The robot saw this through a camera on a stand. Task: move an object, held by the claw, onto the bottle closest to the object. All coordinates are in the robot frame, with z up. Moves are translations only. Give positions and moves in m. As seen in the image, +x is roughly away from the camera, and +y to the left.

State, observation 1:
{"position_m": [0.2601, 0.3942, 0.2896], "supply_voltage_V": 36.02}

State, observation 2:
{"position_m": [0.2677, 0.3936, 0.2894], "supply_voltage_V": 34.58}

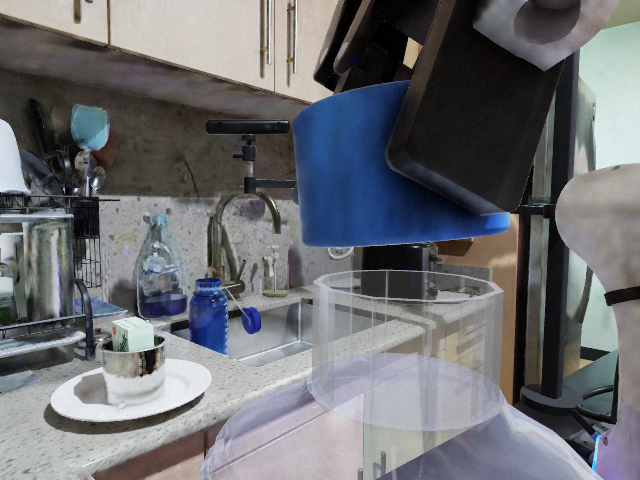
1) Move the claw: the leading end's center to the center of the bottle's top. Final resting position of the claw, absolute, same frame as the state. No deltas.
[0.2623, 0.3939, 0.2813]
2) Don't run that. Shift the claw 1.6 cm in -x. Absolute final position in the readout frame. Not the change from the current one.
[0.2517, 0.3936, 0.2894]
